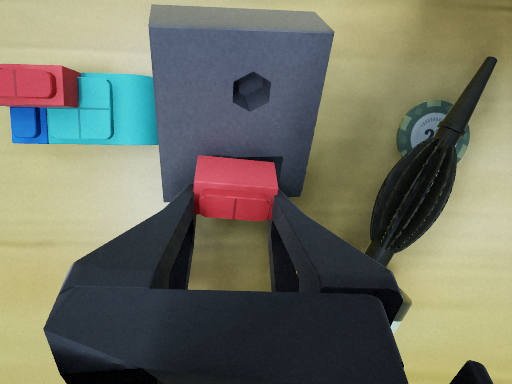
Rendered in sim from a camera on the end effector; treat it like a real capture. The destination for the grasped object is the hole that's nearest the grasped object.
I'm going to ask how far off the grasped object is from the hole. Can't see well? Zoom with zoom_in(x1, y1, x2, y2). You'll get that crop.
zoom_in(160, 100, 330, 270)
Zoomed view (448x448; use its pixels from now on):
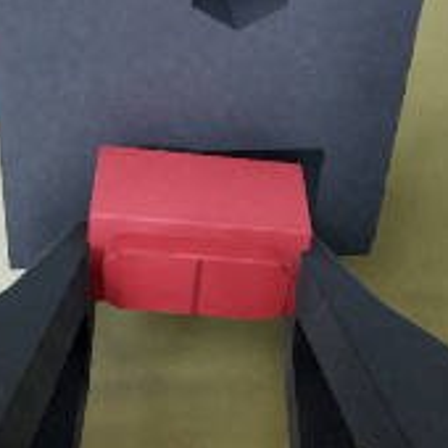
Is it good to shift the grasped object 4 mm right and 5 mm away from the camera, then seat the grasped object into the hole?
No. Tilt the grasped object's rear end 6° right and 6° away from the camera, pivoting on its leading end. Turn it 3° counterclockwise, as seen from its rear end. Then make that move, and guide it straight in.
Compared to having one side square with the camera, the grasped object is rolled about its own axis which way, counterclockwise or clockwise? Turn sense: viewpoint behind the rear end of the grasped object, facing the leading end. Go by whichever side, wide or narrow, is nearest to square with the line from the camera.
Clockwise
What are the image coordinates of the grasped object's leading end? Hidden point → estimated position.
[197, 196]
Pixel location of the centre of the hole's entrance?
[224, 191]
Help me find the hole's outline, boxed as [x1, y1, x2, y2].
[126, 148, 324, 233]
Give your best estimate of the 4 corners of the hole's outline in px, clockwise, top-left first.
[127, 152], [324, 148], [312, 226], [126, 233]
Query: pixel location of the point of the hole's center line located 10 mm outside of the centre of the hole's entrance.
[233, 228]
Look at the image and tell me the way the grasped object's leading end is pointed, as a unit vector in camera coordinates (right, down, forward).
[-0.04, -0.57, 0.82]
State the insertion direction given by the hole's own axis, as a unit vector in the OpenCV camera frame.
[-0.16, -0.63, 0.76]
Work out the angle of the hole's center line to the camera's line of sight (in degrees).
38°
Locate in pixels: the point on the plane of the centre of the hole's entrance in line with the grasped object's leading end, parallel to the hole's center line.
[193, 175]
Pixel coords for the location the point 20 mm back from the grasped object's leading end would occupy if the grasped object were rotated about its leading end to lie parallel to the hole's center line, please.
[214, 279]
